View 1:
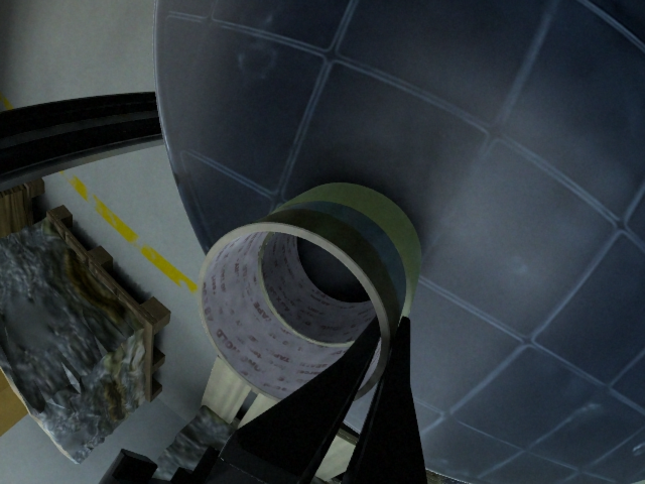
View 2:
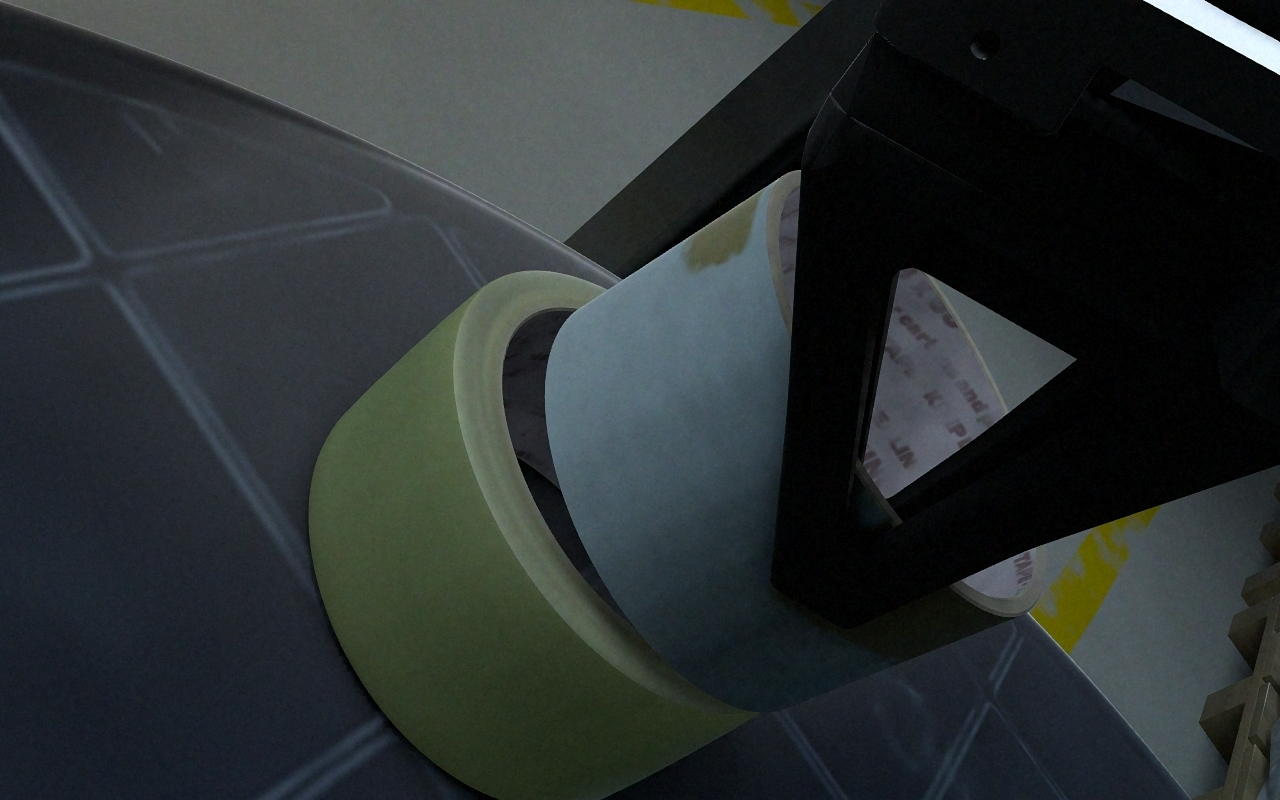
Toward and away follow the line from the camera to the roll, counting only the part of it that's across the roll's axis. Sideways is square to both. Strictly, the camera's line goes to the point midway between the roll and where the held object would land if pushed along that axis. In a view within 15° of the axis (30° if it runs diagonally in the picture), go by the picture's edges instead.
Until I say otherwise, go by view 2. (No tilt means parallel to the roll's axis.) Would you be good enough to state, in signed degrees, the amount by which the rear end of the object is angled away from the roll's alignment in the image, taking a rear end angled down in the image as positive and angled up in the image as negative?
+6°

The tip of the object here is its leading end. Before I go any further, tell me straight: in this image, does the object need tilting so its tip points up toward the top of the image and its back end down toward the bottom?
No

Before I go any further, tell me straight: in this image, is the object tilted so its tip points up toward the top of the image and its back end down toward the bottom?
Yes

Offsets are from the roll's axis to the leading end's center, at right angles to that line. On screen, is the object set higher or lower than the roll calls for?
lower

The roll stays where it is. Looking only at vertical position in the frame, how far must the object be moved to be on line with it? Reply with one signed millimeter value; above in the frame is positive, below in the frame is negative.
+8 mm
